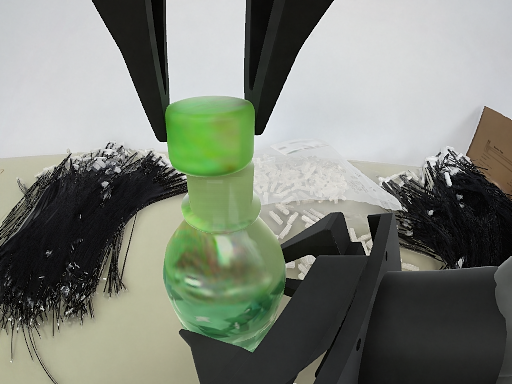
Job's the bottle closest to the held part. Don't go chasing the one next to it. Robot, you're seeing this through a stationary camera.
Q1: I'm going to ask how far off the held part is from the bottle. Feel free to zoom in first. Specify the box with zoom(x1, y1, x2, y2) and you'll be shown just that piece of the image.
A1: zoom(150, 50, 310, 210)
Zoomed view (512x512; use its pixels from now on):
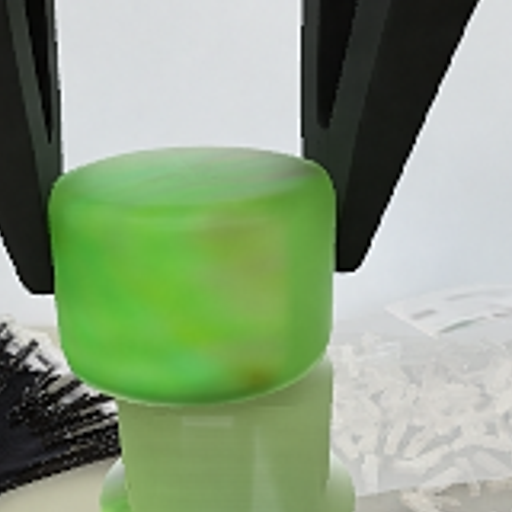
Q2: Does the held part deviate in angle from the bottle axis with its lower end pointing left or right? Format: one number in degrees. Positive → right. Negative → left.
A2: 1
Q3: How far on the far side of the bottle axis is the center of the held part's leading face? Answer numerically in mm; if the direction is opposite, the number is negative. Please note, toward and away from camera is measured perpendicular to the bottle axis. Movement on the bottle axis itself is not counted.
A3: 3.4
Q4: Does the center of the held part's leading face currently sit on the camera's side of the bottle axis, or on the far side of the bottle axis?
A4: Far side
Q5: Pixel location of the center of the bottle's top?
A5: (223, 366)
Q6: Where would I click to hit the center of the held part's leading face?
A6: (196, 337)
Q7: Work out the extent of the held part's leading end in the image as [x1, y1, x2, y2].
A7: [62, 286, 330, 408]
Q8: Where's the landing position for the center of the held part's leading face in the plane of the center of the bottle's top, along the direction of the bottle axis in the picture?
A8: (196, 352)
